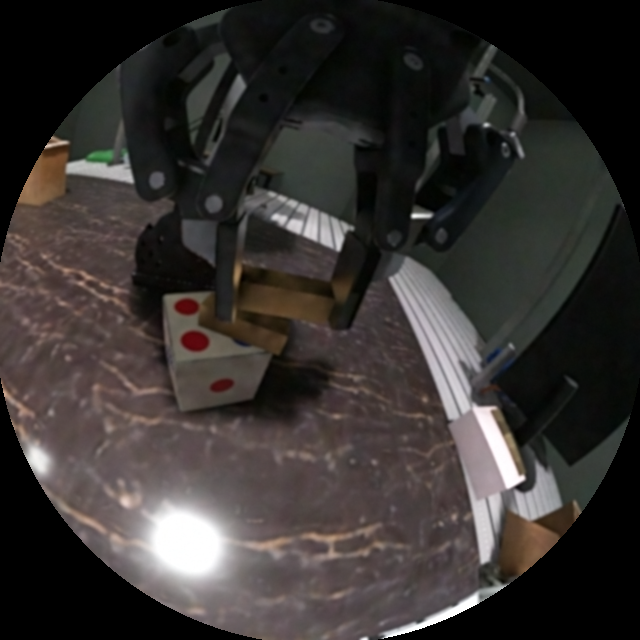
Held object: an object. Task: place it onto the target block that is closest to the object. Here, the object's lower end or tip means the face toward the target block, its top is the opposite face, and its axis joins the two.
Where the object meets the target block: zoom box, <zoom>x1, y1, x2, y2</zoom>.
<zoom>160, 230, 370, 440</zoom>
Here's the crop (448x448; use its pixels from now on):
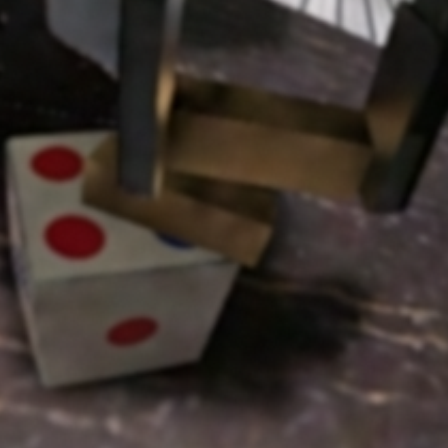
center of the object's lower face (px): (260, 165)
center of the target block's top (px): (184, 177)
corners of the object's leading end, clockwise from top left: (172, 129), (353, 163), (356, 202), (157, 167)
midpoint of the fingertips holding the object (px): (261, 182)
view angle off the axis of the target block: 50 degrees
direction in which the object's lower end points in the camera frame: [-0.26, 0.70, 0.66]
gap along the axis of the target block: 1.44 cm
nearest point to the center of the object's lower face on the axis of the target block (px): (199, 128)
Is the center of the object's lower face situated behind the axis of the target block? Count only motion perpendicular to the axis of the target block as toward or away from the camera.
no
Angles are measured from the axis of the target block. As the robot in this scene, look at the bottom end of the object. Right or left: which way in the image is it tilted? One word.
right
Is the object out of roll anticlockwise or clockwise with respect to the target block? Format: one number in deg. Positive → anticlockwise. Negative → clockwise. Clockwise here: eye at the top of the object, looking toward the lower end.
4
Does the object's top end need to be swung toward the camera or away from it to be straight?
The top end needs to be swung away from the camera.
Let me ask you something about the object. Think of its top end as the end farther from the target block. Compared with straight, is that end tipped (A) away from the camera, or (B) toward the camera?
B
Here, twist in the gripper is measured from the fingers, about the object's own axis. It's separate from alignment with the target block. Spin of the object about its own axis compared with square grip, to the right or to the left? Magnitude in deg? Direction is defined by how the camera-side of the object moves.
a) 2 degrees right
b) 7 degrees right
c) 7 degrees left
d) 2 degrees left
c
